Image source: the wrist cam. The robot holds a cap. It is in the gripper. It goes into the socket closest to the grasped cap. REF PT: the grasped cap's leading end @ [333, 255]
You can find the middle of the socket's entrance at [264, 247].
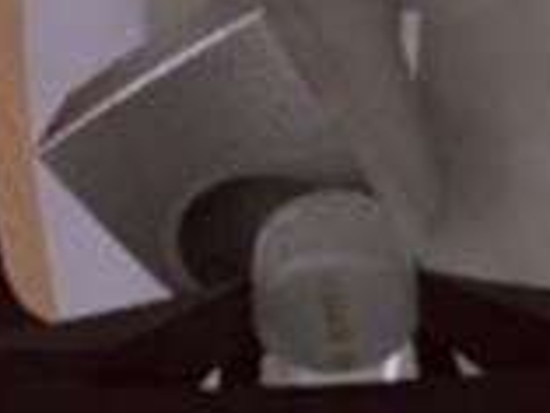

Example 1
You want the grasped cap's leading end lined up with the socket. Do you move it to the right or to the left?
Left
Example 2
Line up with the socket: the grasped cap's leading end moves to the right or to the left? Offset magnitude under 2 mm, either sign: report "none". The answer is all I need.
Left
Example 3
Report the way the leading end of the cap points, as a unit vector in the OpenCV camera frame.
[-0.12, -0.62, 0.78]
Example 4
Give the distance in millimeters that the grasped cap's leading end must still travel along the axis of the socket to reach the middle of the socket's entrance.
3.4 mm
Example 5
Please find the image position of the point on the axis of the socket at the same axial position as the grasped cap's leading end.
[264, 258]
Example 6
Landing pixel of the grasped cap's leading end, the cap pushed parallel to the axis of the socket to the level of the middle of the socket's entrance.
[332, 244]
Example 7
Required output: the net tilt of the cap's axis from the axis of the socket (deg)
4.3°
